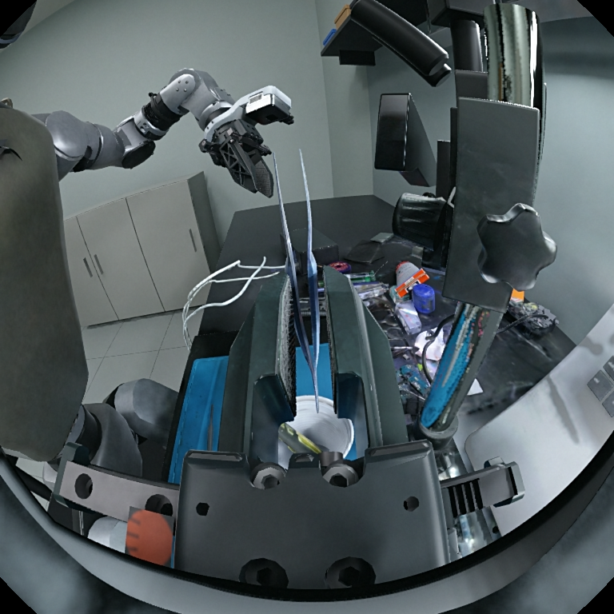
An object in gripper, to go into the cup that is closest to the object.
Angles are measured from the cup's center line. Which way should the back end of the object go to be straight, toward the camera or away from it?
Away from the camera, by 4°.
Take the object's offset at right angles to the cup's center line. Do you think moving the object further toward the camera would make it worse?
Yes
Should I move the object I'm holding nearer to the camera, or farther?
I should move it farther.
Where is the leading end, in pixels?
(318, 407)
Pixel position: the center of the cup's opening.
(305, 431)
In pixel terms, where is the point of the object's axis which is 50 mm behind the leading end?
(311, 353)
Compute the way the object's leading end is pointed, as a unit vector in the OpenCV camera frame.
[0.09, 0.78, 0.62]
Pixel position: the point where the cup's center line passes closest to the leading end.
(299, 398)
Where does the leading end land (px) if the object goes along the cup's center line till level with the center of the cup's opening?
(321, 440)
